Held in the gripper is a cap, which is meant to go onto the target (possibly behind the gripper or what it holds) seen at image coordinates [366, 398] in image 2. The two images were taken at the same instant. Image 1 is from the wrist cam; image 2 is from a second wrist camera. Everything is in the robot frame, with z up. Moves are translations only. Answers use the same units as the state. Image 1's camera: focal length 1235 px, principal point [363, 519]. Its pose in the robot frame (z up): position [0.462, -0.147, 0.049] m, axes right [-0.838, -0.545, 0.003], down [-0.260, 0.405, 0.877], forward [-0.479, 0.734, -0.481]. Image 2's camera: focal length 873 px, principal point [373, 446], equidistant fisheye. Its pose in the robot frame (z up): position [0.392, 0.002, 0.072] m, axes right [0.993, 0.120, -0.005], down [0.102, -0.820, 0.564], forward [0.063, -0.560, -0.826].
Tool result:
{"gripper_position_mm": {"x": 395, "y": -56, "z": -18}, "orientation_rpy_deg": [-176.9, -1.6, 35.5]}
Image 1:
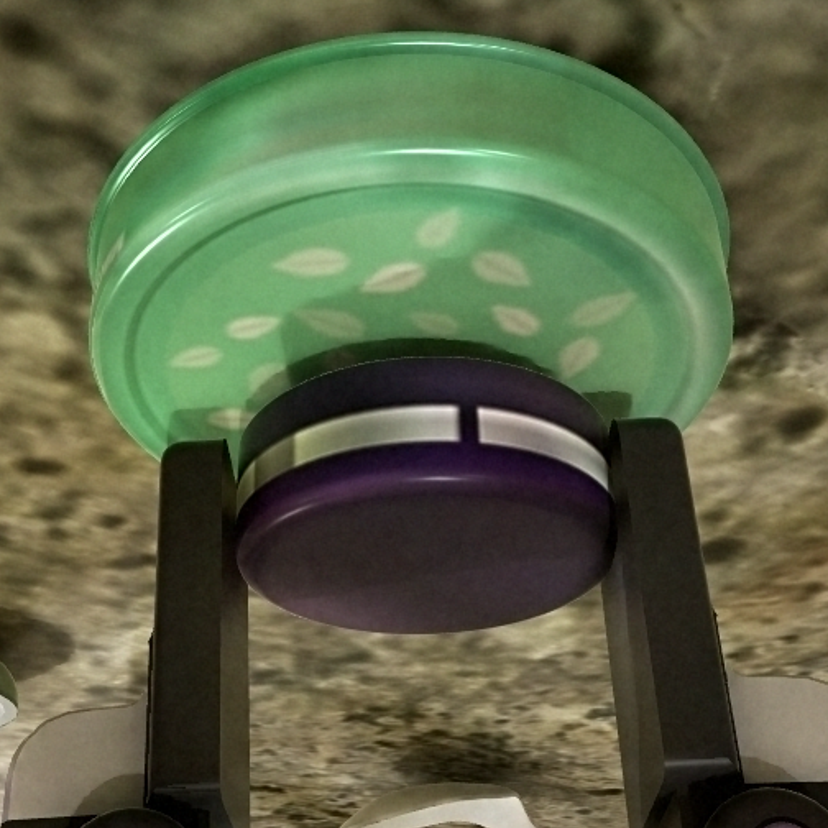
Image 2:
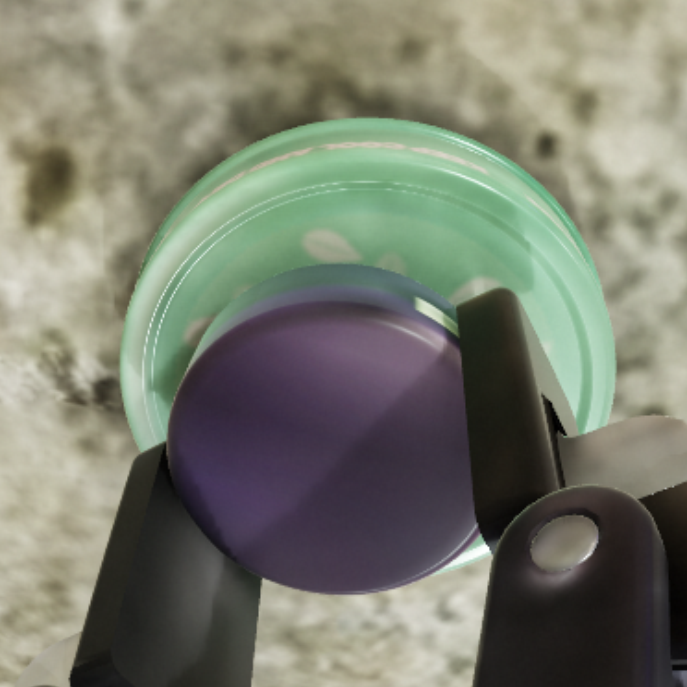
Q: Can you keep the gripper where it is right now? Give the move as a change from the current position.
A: {"x": 0, "y": 0, "z": 0}
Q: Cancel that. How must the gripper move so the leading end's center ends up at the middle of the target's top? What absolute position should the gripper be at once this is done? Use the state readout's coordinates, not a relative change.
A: {"x": 398, "y": -58, "z": -25}
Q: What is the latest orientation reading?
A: [-176.9, -1.6, 35.5]
